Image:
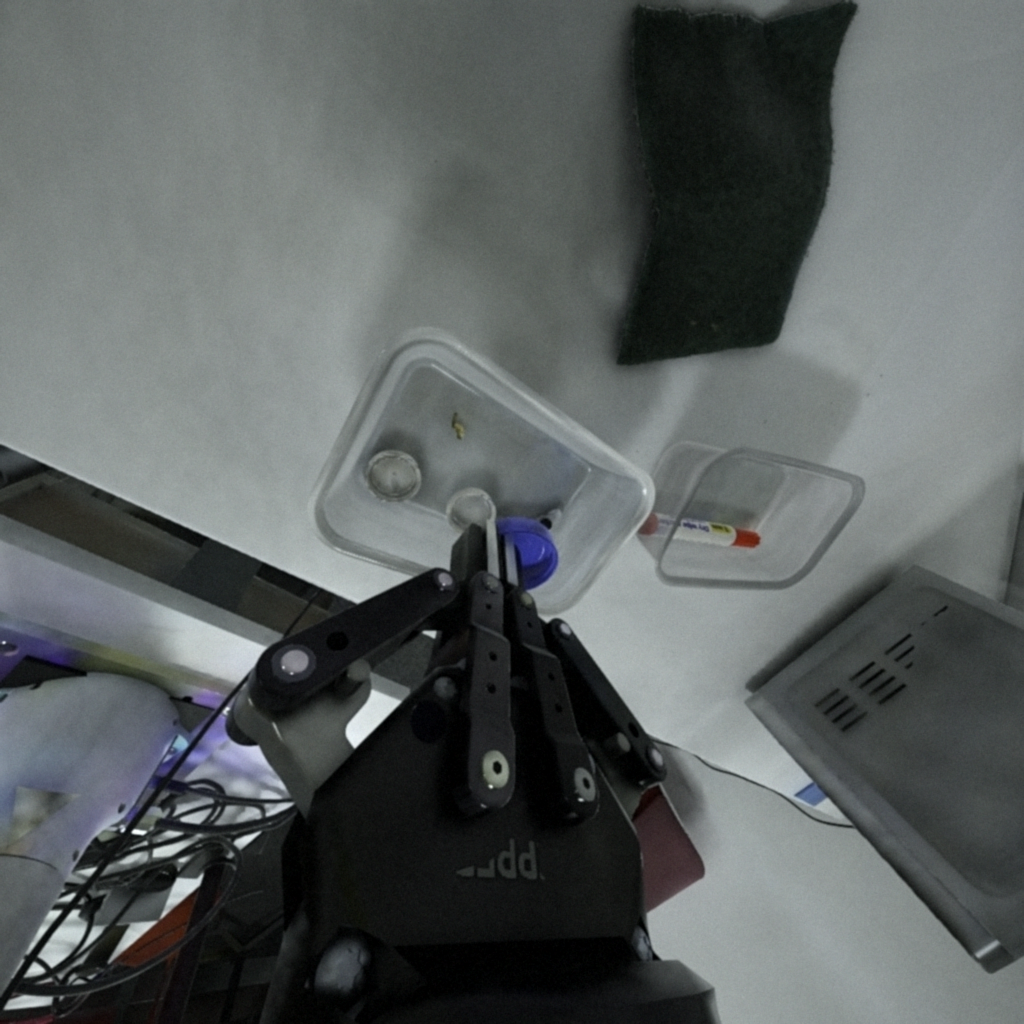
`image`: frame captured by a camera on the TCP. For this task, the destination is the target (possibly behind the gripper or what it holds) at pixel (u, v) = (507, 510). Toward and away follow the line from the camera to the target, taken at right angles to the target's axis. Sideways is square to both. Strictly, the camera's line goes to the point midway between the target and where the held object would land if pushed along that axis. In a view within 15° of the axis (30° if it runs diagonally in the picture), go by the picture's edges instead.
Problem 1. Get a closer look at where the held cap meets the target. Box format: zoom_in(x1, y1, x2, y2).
zoom_in(70, 250, 620, 800)
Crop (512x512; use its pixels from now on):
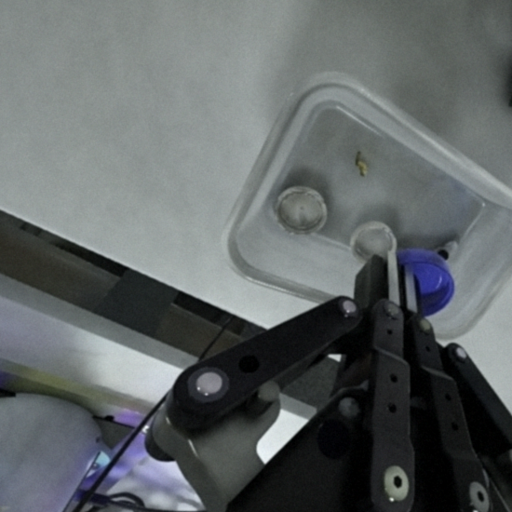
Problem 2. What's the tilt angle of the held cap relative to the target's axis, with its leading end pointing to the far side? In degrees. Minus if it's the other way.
-1
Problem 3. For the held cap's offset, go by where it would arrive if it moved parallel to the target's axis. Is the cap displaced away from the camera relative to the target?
Yes
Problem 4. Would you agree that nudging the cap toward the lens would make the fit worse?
No
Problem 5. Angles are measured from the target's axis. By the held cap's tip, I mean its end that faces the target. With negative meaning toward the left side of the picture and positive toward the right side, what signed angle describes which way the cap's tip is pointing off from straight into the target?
+14°
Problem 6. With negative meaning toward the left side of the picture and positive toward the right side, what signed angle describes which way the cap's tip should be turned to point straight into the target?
-14°
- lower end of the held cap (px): [413, 277]
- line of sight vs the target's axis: 32 deg
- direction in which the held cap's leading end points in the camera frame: [-0.07, -0.58, 0.81]
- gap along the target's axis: 0.0183 m
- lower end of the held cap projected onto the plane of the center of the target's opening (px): [404, 260]
